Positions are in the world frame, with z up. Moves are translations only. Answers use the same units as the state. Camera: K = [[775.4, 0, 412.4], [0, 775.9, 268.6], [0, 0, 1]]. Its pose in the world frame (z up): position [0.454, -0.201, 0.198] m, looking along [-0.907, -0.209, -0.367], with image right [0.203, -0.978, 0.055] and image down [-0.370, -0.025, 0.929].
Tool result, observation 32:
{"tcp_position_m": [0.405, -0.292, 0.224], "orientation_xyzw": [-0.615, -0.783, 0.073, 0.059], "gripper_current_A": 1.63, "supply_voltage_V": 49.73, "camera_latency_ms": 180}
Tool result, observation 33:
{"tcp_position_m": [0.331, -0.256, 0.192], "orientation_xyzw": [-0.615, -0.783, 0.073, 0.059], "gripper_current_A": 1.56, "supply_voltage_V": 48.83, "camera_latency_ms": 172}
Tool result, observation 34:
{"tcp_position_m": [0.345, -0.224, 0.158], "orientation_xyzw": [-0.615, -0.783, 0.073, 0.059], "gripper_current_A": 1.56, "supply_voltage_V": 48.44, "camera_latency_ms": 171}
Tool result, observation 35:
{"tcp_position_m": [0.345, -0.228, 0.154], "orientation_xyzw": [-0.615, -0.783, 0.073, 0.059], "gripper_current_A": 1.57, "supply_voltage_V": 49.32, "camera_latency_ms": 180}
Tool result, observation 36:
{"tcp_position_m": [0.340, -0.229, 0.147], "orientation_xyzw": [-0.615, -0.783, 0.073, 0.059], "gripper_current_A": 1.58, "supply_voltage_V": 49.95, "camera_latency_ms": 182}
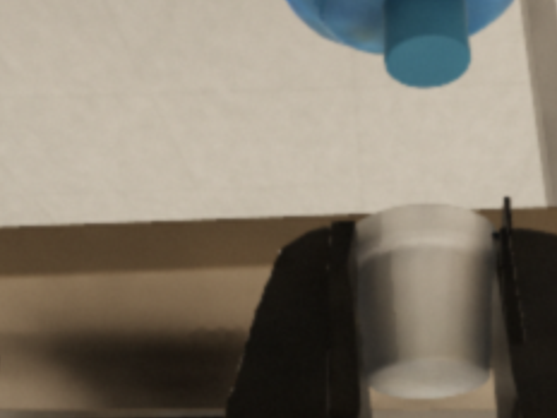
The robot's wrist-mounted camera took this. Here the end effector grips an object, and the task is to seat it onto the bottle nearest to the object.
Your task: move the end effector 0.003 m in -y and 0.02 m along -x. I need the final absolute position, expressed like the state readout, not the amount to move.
[0.320, -0.232, 0.147]
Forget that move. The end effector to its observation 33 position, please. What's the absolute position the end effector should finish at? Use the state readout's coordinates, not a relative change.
[0.331, -0.256, 0.192]
